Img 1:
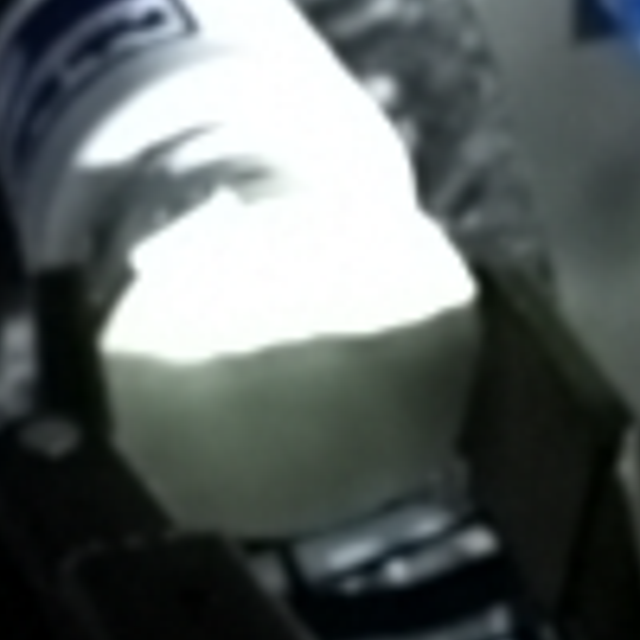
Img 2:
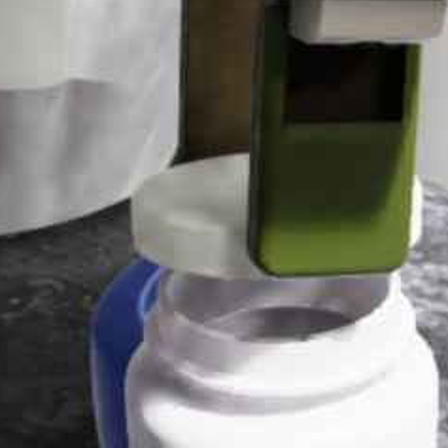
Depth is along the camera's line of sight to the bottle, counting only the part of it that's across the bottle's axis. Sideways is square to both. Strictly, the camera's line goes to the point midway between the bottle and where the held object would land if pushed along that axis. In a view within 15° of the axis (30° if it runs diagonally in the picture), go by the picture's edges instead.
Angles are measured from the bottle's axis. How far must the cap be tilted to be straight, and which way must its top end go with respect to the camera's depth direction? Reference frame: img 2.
8 degrees, top end toward the camera

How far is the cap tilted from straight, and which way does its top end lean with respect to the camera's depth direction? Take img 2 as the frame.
8 degrees, top end away from the camera
